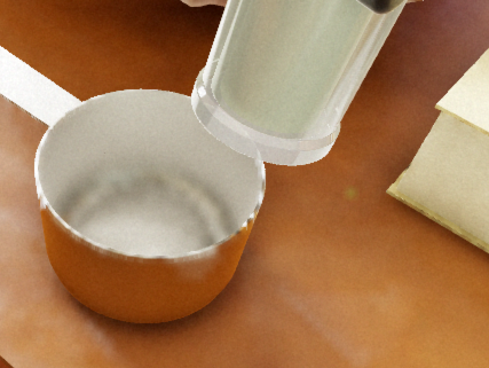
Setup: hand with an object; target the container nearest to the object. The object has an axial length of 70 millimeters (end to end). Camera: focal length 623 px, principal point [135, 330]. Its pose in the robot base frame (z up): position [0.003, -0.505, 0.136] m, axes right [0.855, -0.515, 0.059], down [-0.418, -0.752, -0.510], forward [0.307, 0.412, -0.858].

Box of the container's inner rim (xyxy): [38, 91, 262, 254]
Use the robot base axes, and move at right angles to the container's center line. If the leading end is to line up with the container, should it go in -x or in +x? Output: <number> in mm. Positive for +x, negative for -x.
-22
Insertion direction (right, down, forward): [-0.06, 0.51, 0.86]
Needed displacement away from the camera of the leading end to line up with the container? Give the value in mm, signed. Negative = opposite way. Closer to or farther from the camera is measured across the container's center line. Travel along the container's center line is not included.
-8
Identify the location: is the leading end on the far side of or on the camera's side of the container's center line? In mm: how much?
Far side, 8 mm
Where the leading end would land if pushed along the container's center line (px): [249, 160]
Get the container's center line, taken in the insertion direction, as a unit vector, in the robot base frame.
[0.00, 0.00, -1.00]
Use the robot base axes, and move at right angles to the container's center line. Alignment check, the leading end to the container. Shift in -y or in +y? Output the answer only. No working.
+y
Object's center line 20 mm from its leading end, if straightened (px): [286, 35]
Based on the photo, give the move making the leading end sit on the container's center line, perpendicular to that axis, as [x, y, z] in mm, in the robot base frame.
[-22.0, 9.5, 0.0]
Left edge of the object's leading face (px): [191, 95]
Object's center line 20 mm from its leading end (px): [300, 30]
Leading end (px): [262, 117]
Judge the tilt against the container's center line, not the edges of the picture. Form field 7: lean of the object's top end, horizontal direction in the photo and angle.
Right, 7.8°
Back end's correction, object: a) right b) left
b
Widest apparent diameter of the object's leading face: 149 px
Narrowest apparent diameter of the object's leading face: 78 px
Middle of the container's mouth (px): [151, 165]
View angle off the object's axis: 60.9°
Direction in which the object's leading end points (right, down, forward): [-0.22, 0.60, 0.77]
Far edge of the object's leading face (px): [264, 80]
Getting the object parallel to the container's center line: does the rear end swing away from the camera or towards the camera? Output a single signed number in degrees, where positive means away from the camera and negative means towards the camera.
-8.7
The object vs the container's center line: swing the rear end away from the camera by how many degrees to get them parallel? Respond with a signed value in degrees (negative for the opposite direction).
-8.7
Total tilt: 11.6°
